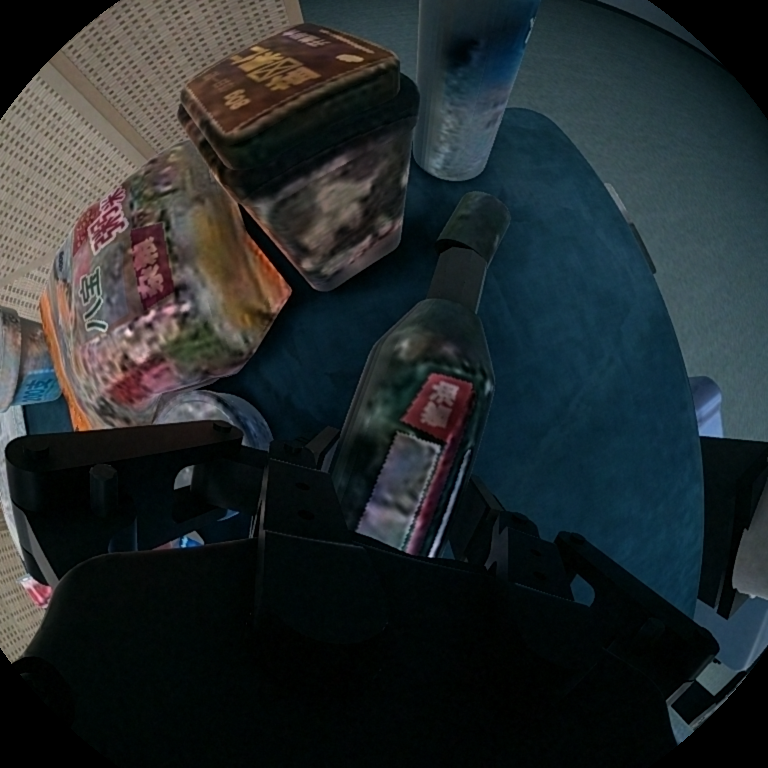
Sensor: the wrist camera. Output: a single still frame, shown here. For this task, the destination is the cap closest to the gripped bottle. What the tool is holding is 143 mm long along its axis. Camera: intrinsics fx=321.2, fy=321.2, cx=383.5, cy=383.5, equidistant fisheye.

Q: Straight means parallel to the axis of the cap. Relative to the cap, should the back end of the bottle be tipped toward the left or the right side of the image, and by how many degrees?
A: Toward the left side, 10 degrees

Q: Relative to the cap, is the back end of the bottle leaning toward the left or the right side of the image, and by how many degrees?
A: Toward the right side, 10 degrees

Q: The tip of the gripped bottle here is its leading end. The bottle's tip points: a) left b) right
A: a

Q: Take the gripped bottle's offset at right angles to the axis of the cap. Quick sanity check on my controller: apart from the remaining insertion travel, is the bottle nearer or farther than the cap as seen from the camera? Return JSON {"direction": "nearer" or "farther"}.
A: {"direction": "nearer"}

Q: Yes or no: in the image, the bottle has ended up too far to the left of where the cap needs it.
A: No

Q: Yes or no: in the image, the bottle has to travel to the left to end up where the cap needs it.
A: Yes

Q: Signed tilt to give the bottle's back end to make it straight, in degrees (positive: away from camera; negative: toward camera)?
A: +10°
